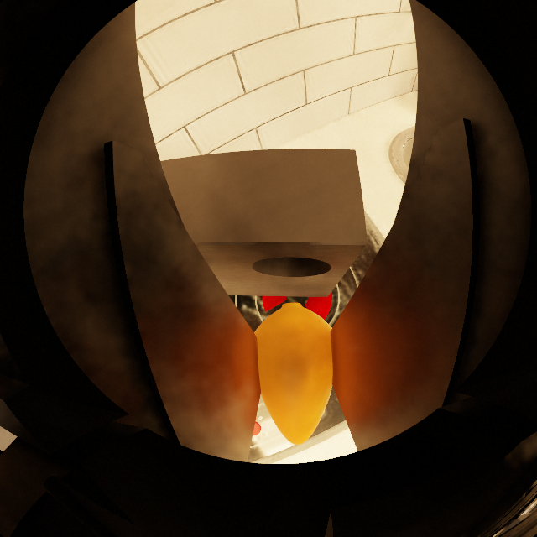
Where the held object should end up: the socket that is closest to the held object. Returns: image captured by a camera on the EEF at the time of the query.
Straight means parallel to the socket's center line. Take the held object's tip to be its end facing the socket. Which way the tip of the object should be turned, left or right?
It should be turned to the right.
